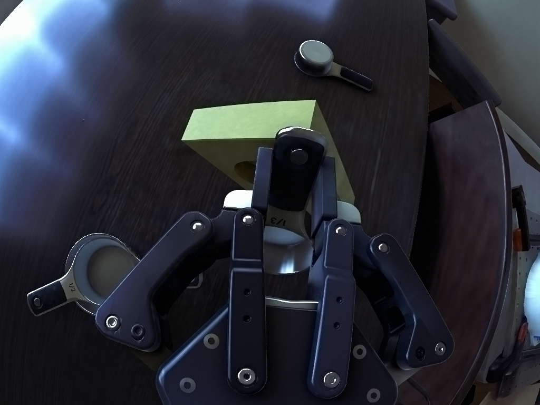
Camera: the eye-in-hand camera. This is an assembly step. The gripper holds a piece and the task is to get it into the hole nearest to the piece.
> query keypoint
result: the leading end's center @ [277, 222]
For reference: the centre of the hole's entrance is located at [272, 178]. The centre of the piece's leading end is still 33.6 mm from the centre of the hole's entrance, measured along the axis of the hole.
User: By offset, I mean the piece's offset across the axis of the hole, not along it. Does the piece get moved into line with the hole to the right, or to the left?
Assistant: left
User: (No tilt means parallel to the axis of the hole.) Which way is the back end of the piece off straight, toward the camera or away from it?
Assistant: Toward the camera, by 28°.
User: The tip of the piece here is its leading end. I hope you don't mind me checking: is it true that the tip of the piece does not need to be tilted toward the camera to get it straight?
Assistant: No
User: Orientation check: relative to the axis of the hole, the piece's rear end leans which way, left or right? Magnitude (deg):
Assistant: right, 1°
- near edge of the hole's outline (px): [274, 163]
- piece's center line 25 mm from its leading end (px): [272, 250]
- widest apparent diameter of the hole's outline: 79 px
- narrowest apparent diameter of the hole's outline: 26 px
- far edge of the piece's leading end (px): [272, 242]
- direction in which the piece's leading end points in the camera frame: [0.17, -0.73, 0.67]
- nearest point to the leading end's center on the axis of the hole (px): [261, 219]
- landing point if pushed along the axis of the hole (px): [287, 182]
